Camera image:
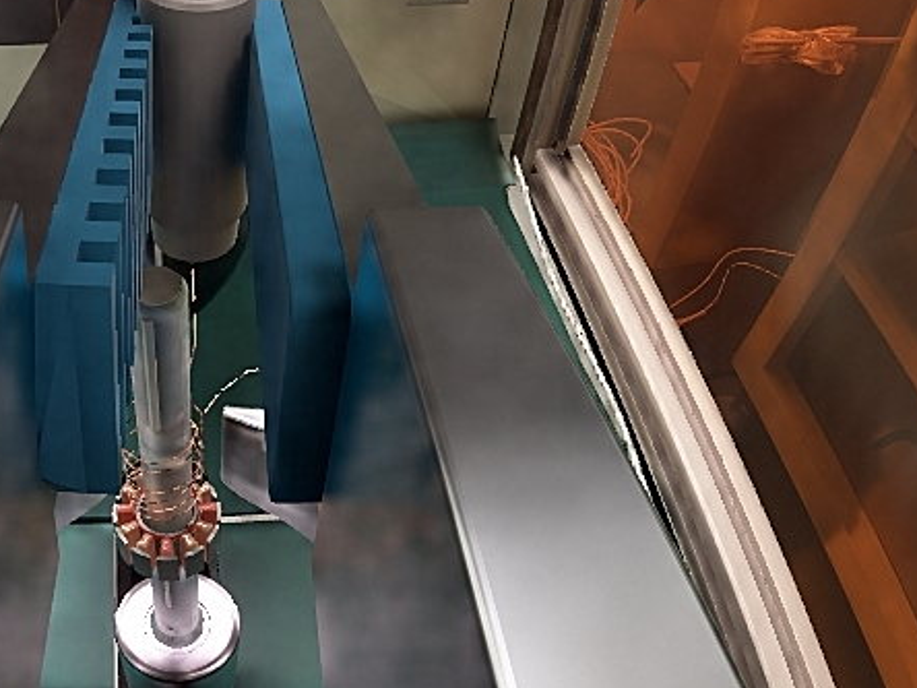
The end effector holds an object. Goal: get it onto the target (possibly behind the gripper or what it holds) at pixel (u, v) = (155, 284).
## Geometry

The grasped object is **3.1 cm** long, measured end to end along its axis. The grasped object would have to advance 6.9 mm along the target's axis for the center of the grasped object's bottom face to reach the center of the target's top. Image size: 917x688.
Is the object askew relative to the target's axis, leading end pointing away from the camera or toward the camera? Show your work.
If it were straight, the object would be seen about 44° from end-on
It's seen about 48° from end-on
Its back end leans 48 - 44 = 4° away from the camera, so its leading end points toward the camera
Final answer: toward
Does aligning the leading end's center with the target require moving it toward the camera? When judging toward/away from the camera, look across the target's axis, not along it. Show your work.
Leading end at (194,232), target at (155,284)
Gap along the axis ≈ 6.9 mm
Pushed straight on, it lands at (195,273)
Its miss has a component of 9.5 px away from the camera
Scale that way ≈ 6.64 px/mm
Offset = 9.5 / 6.64 = 1.4 mm
Final answer: yes
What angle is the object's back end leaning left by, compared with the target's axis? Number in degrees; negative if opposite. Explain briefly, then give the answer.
Leading end at (194,232)
20 mm back along its center line: (196,76)
If it were straight, that would be at (193,85)
The difference has a component of 4.1 px right
At about 10.53 px/mm, that's 4.1 / 10.53 = 0.4 mm
Its back end leans asin(0.4 / 20) = 1° that way, so its leading end points left
Final answer: -1
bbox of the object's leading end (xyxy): [151, 205, 237, 262]
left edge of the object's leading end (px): (151,233)
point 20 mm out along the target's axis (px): (147,152)
